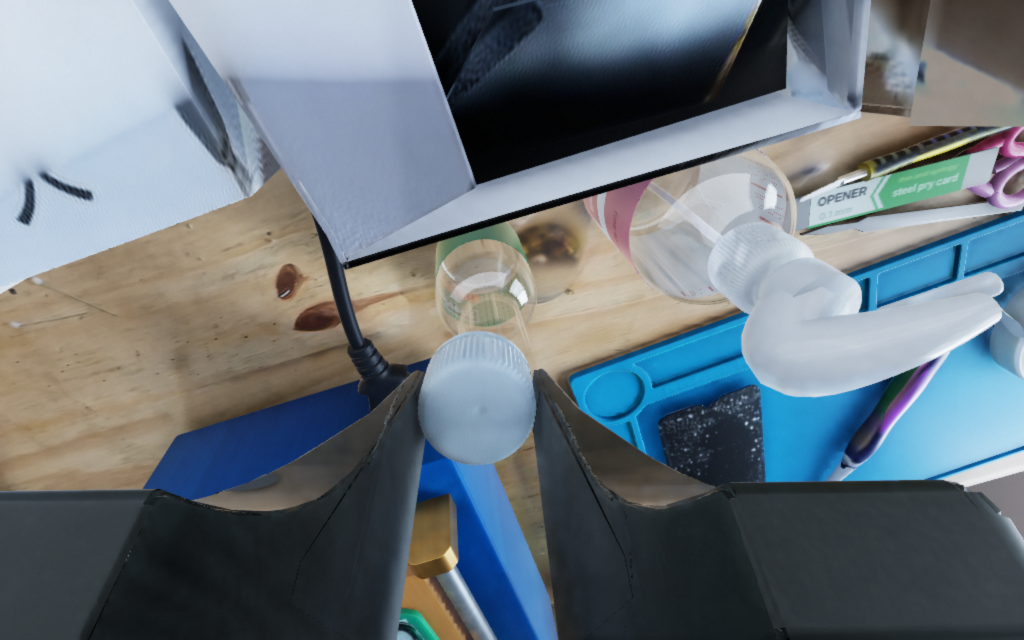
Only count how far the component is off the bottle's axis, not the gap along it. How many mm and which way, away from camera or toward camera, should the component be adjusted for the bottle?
10.0 mm away from the camera.
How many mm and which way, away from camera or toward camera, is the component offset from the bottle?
10.0 mm toward the camera.
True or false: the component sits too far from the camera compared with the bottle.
False
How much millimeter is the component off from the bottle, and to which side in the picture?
7.1 mm to the left
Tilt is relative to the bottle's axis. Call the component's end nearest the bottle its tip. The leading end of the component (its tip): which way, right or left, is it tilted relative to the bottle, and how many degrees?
Right, 3.2°
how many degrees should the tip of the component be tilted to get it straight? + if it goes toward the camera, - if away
+14.9°
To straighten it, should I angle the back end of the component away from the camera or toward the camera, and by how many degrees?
Away from the camera, 14.9 degrees
